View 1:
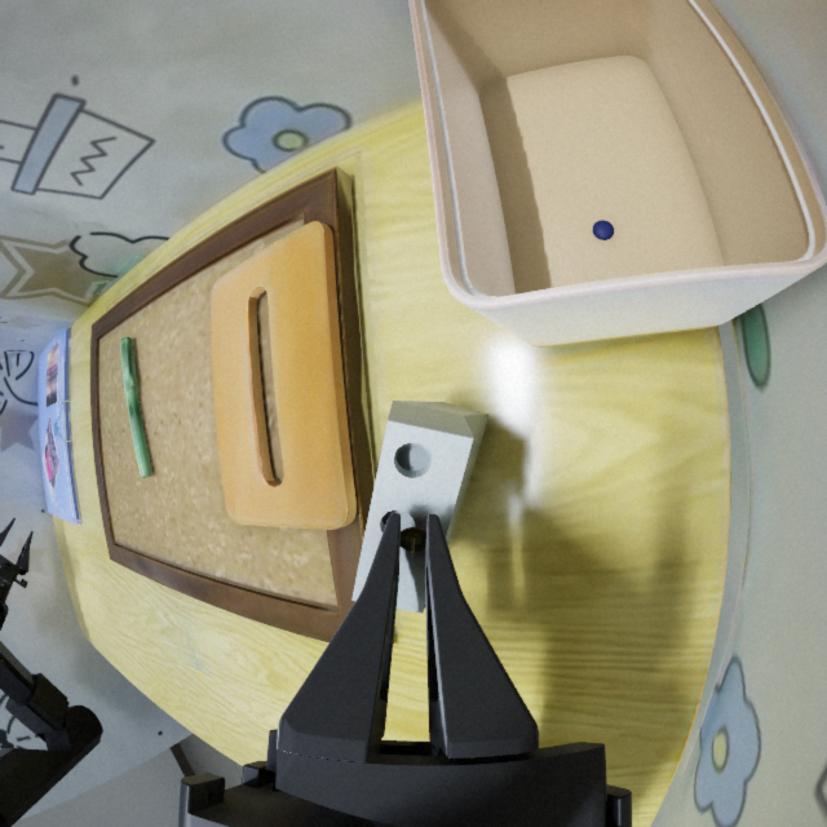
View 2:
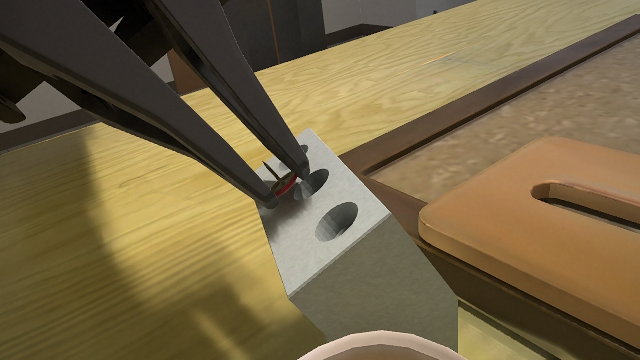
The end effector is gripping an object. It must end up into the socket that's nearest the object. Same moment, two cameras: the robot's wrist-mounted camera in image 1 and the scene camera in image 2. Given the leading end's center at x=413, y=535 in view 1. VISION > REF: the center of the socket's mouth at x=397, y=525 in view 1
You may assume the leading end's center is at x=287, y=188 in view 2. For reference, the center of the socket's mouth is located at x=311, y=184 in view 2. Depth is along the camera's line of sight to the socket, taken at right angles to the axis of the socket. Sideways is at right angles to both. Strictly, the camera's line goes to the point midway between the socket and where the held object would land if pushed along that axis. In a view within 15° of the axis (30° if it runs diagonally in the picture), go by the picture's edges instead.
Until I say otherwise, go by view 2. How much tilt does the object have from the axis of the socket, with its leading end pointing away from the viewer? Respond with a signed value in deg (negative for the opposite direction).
-9.1
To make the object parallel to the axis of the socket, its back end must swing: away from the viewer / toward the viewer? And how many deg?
toward, 9.1°
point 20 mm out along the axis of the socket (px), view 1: x=395, y=556
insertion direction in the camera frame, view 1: [0.00, -0.23, 0.97]
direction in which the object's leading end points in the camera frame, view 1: [0.01, -0.38, 0.92]
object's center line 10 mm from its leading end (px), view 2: x=264, y=163
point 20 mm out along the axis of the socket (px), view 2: x=266, y=132
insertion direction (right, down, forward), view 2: [0.58, 0.69, 0.42]
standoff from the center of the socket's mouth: 3.1 mm
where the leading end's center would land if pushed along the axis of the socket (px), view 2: x=294, y=196
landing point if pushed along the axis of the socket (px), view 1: x=413, y=531
